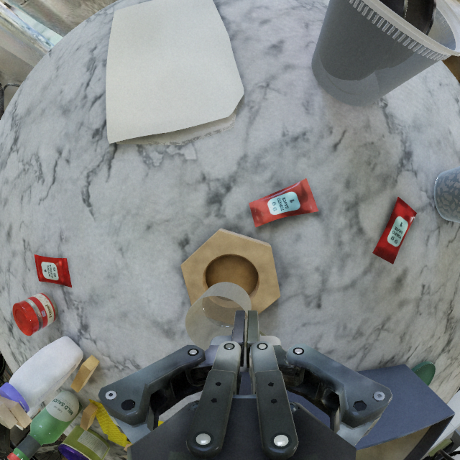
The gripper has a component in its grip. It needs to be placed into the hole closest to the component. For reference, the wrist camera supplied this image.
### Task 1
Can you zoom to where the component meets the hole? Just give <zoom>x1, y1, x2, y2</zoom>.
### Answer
<zoom>140, 210, 290, 360</zoom>
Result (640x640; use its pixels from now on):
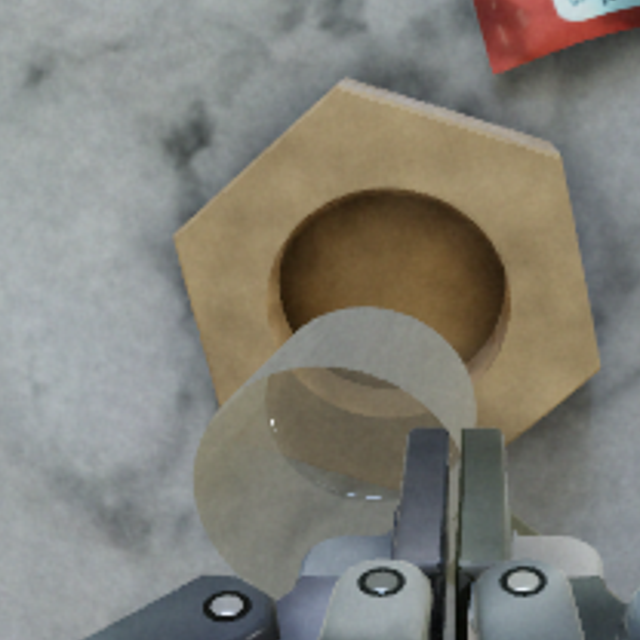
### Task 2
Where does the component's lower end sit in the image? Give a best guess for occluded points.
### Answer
[370, 405]
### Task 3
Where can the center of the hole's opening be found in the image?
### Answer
[387, 307]
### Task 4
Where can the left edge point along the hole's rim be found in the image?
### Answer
[267, 286]
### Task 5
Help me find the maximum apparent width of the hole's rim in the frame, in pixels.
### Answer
244
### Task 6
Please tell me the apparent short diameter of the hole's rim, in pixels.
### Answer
228
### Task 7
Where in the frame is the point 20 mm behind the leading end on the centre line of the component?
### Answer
[355, 438]
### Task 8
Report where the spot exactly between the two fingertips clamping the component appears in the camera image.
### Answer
[454, 475]
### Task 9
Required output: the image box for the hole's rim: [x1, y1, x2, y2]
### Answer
[266, 188, 509, 417]
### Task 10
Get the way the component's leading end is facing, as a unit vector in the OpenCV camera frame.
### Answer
[0.13, 0.00, 0.99]
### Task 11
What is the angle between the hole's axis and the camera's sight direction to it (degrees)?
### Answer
18
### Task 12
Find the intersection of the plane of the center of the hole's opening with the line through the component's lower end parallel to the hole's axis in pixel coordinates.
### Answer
[371, 399]
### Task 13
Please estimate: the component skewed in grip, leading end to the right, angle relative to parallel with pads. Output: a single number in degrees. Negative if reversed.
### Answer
3
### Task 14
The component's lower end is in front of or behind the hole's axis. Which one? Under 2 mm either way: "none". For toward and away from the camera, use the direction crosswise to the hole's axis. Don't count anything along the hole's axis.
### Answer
behind
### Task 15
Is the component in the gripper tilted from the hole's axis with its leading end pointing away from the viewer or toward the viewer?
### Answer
away
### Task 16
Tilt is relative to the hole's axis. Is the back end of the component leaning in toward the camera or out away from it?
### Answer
toward
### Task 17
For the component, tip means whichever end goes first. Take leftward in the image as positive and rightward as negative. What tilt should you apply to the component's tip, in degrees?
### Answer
5°
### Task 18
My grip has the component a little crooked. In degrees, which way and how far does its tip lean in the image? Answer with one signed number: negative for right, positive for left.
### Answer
-5°
